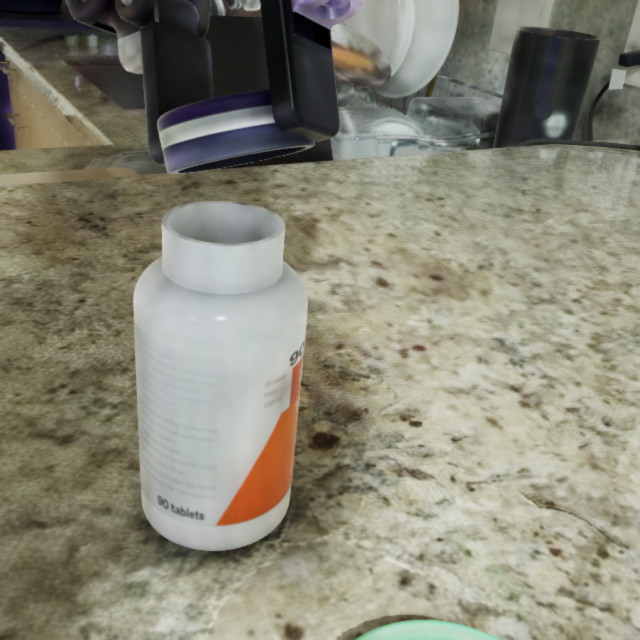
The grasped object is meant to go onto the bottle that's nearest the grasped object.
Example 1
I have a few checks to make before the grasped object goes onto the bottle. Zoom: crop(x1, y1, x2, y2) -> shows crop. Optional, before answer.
crop(90, 10, 360, 280)
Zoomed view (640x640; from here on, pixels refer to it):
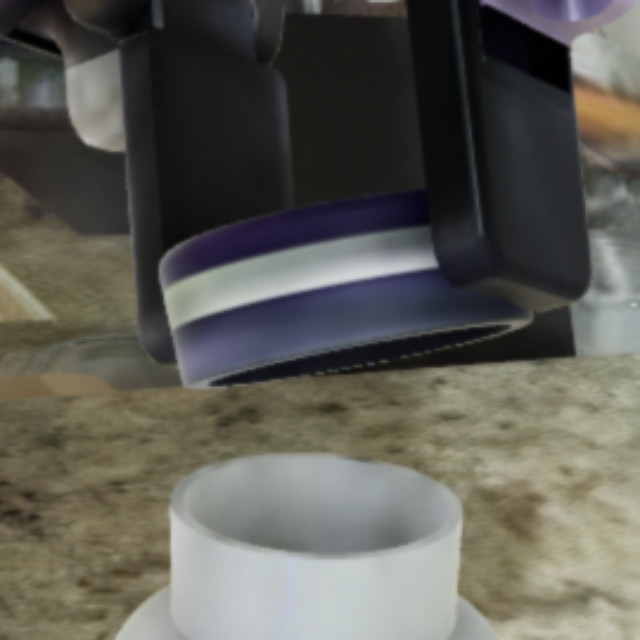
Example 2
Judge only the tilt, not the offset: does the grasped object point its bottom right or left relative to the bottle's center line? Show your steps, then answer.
Bottom at [360, 356]
10 mm back along its center line: [342, 266]
If it were straight, that would be at [364, 266]
The difference has a component of 21.9 px left
At about 9.09 px/mm, that's 21.9 / 9.09 = 2.4 mm
Its tail end leans asin(2.4 / 10) = 14° that way, so its bottom points right
=> Right
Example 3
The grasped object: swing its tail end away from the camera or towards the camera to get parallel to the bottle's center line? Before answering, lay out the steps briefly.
If it were straight, the grasped object would be seen about 74° from end-on
It's seen about 94° from end-on
Its tail end leans 94 - 74 = 20° away from the camera, so its bottom points towards the camera
=> Towards
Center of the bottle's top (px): [318, 502]
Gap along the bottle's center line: 17.7 mm
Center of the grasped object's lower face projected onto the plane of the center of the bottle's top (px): [355, 503]
